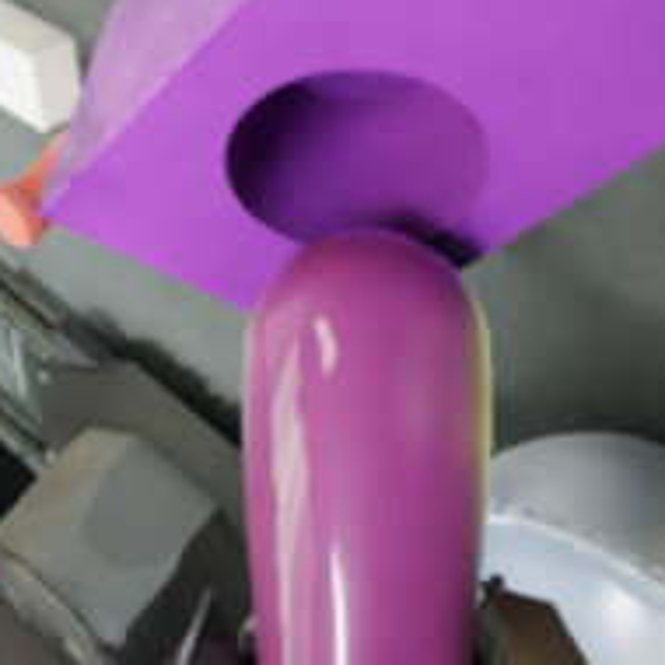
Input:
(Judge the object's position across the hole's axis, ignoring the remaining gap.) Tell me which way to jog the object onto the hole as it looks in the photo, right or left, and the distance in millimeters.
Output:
Left, 1 millimeter
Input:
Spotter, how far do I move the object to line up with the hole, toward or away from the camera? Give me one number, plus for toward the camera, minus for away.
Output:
+11 mm
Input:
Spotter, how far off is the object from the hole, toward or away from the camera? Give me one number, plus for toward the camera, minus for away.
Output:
-11 mm
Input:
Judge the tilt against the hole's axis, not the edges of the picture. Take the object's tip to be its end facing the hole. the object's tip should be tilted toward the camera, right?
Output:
no
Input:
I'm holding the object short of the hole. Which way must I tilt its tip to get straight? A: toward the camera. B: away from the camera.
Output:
B
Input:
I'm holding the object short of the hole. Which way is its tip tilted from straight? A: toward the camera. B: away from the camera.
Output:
A
